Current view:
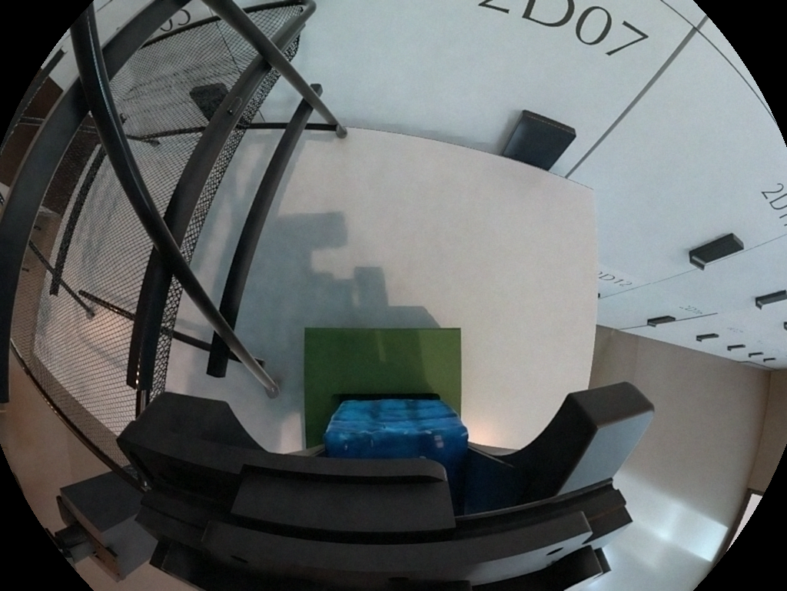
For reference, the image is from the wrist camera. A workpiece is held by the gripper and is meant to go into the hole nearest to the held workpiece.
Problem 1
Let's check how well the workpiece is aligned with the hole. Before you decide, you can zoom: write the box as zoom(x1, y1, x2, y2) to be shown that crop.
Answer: zoom(260, 340, 490, 570)
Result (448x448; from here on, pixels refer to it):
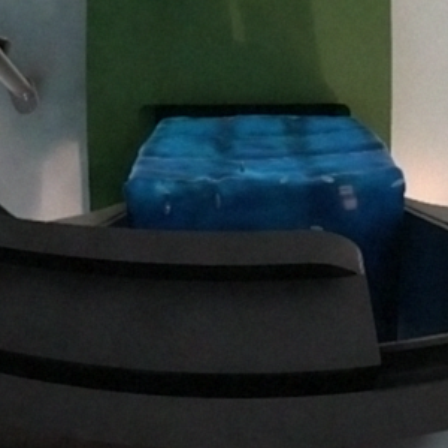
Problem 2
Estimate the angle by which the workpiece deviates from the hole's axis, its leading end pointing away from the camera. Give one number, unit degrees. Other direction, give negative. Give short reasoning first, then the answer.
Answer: If it were straight, the workpiece would be seen about 19° from end-on
It's seen about 21° from end-on
Its rear end leans 21 - 19 = 2° away from the camera, so its leading end points toward the camera
Final answer: -2
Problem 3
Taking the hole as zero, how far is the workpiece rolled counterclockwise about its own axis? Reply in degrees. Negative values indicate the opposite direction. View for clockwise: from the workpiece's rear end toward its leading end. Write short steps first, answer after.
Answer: Across its leading end, its midline runs from (164, 202) to (356, 198)
Matched to the hole, that would run from (163, 201) to (356, 200)
So it's rolled about 1° counterclockwise
Final answer: 1
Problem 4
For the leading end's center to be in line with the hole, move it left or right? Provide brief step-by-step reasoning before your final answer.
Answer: Leading end at (260, 203), hole at (244, 200)
Gap along the axis ≈ 3.4 mm
Pushed straight in, it lands at (260, 200)
Its miss has a component of 16.0 px right
Scale that way ≈ 3.15 px/mm
Offset = 16.0 / 3.15 = 5.1 mm
Final answer: Left
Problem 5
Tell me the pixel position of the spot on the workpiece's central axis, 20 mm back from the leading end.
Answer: (261, 227)
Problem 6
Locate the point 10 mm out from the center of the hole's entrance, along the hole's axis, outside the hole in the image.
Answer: (243, 210)
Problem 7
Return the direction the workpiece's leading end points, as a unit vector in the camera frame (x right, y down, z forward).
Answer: [-0.02, 0.15, 0.99]
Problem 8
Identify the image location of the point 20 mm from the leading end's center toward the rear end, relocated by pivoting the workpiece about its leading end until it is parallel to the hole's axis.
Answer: (261, 225)
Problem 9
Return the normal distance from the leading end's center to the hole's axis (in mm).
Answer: 5.1 mm
